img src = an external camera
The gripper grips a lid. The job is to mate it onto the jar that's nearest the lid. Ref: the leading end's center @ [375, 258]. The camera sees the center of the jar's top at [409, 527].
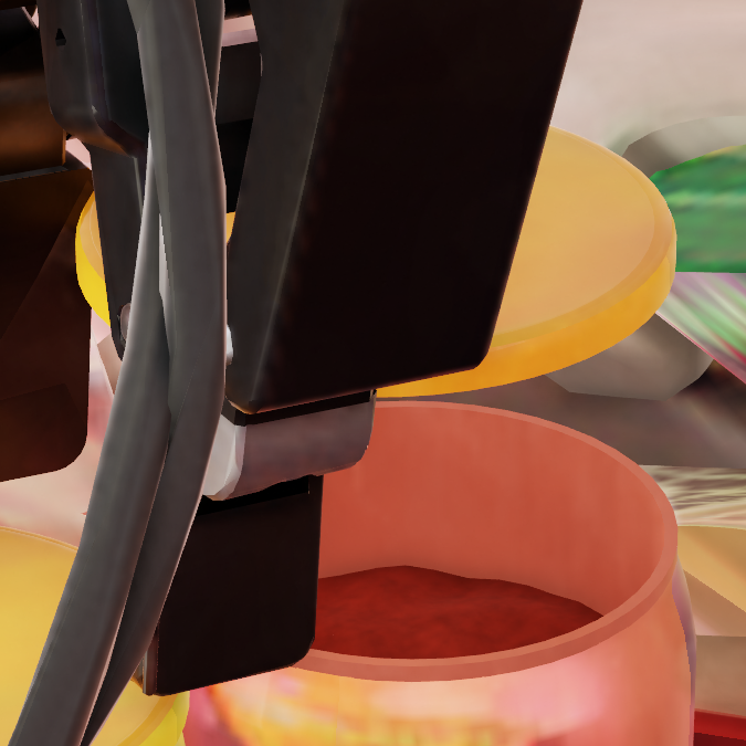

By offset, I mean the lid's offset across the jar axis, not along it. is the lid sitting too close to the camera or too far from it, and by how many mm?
too close to the camera, 2.8 mm
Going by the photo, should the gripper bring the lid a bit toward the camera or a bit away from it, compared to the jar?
A bit away from the camera, 2.8 mm.
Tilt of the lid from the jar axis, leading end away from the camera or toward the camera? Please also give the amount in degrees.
Toward, 1°
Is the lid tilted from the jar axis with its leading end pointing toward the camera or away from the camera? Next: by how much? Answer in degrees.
Toward, 1°
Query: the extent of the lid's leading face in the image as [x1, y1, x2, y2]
[78, 133, 675, 396]
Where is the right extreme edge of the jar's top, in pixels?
[680, 528]
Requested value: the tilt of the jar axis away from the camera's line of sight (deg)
60°
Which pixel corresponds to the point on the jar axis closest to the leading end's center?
[411, 247]
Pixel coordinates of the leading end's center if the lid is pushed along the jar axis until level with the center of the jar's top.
[374, 539]
